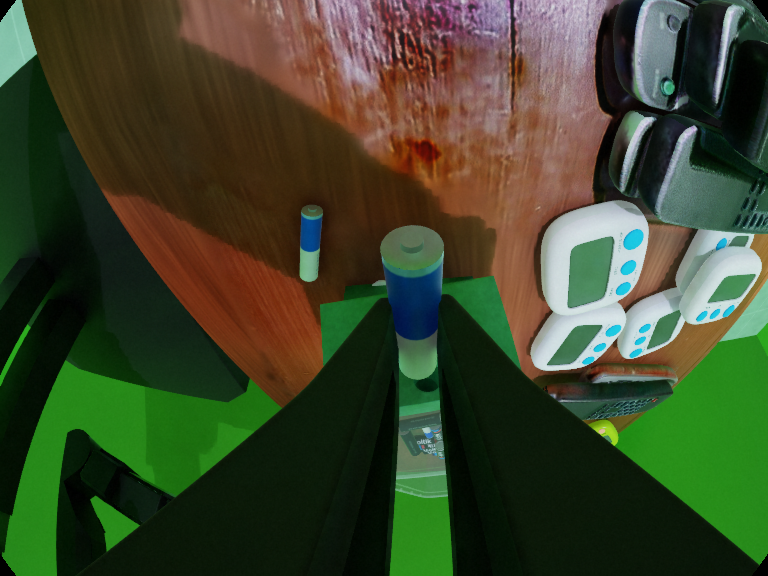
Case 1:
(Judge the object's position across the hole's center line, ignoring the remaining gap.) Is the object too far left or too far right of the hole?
left

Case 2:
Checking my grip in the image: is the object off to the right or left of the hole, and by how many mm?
Left, 3.7 mm

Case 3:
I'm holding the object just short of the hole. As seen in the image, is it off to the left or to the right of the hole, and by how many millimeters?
To the left, 3.7 mm

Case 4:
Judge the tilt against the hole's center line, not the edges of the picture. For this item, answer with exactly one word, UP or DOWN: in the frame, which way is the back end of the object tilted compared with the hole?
UP

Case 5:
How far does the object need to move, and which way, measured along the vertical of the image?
2.7 mm toward the top

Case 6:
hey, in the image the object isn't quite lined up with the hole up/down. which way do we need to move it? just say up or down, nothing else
up
